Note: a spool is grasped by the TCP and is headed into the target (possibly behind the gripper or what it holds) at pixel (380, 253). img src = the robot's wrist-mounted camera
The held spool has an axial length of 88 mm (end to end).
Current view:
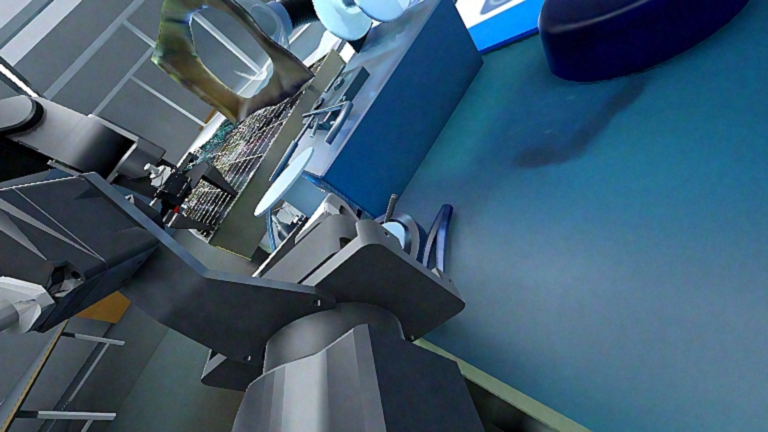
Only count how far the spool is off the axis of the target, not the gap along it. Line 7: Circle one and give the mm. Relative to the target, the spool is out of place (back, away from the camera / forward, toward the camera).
Forward, toward the camera, 6 mm
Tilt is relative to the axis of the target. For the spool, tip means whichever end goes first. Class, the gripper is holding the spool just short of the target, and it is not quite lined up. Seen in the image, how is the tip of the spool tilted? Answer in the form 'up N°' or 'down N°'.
down 5°
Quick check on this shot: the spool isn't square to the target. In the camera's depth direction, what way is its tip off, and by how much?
Toward the camera, 9°
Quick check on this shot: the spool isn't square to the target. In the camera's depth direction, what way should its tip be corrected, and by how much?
Away from the camera, 9°
